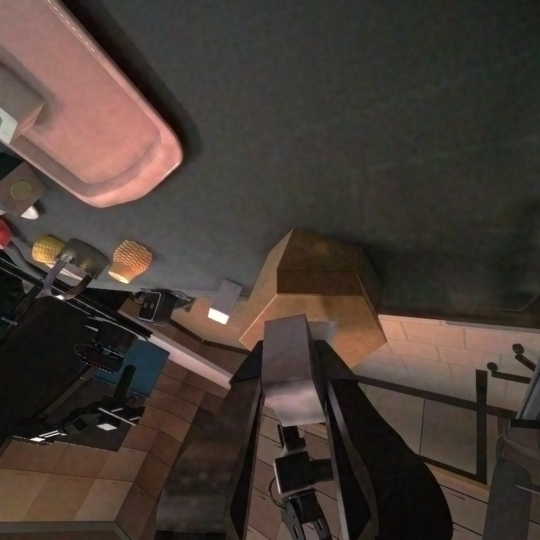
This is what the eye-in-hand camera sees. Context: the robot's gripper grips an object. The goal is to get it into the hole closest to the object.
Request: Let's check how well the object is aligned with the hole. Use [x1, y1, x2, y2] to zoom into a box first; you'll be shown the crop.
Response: [170, 190, 410, 430]
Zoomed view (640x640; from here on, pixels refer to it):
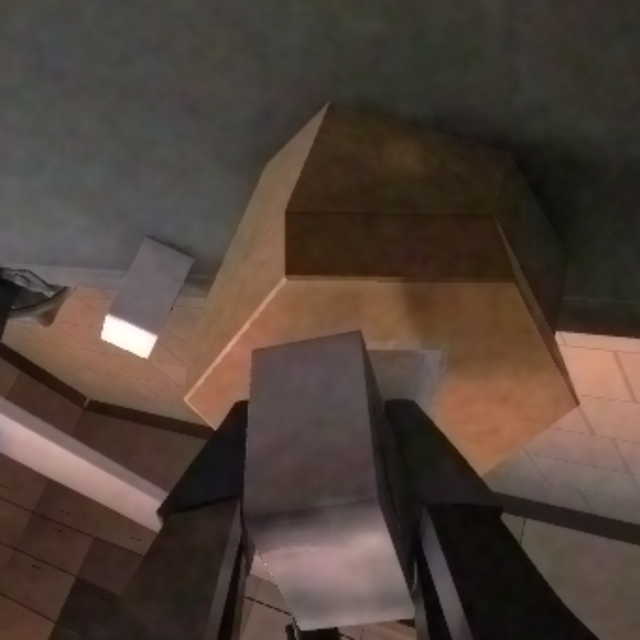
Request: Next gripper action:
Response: Swing the object's back end 3 deg further from the camera, pivoting on its leading end. Roll it 16 deg clockwise, as seen from its back end. Move the object 11 mm to the right and 24 mm further from the camera. Then push it straight in.
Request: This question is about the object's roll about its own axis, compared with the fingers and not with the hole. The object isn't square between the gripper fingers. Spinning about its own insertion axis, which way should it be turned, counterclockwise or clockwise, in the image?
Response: clockwise
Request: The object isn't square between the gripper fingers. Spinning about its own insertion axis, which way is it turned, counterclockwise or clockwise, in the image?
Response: counterclockwise
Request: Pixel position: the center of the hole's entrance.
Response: [381, 403]
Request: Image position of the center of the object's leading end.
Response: [327, 398]
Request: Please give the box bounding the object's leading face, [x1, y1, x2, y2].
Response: [252, 325, 395, 460]
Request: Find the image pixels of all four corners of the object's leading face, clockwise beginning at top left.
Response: [252, 345], [359, 325], [395, 445], [300, 460]
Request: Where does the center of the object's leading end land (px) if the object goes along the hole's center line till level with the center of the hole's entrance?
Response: [324, 340]
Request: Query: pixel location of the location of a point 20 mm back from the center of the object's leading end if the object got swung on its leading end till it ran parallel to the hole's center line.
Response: [333, 488]
